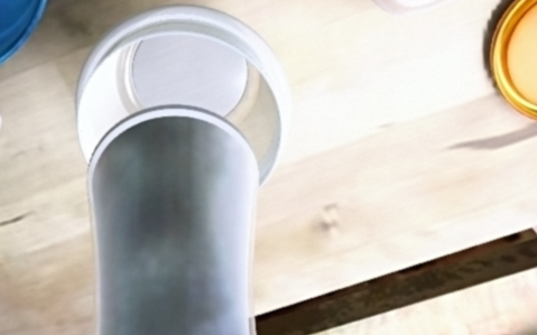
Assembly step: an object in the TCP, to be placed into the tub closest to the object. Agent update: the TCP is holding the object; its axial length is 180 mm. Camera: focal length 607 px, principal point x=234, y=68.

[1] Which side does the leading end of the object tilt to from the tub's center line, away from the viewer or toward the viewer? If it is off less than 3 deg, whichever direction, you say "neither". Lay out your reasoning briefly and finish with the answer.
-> Leading end at x=174, y=179
50 mm back along its center line: x=174, y=274
If it were straight, that would be at x=159, y=268
The difference has a component of 4.6 px away from the viewer
At about 2.86 px/mm, that's 4.6 / 2.86 = 1.6 mm
Its tail end leans asin(1.6 / 50) = 2° that way, so its leading end points toward the viewer
Answer: neither
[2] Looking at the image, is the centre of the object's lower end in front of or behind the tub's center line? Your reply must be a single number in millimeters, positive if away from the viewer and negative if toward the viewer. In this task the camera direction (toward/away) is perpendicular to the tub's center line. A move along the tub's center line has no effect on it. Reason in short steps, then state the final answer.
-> Leading end at x=174, y=179, tub at x=180, y=131
Gap along the axis ≈ 31.1 mm
Pushed straight in, it lands at x=180, y=141
Its miss has a component of 10.1 px away from the viewer
Scale that way ≈ 2.18 px/mm
Offset = 10.1 / 2.18 = 4.6 mm
Answer: 4.6
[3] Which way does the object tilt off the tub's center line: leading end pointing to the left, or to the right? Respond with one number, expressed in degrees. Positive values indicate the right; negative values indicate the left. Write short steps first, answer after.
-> Leading end at x=174, y=179
50 mm back along its center line: x=174, y=274
If it were straight, that would be at x=159, y=268
The difference has a component of 16.2 px to the right
At about 3.46 px/mm, that's 16.2 / 3.46 = 4.7 mm
Its tail end leans asin(4.7 / 50) = 5° that way, so its leading end points to the left
Answer: -5
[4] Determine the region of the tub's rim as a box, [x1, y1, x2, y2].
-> [80, 35, 279, 217]
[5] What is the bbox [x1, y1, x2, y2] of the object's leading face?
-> [87, 103, 258, 248]
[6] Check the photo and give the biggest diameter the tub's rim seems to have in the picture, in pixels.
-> 201
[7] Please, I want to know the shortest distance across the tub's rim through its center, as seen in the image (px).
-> 180
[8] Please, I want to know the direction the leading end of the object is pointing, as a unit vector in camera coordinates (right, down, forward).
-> [-0.10, -0.38, 0.92]
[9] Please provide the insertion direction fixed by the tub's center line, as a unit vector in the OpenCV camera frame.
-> [-0.01, -0.34, 0.94]
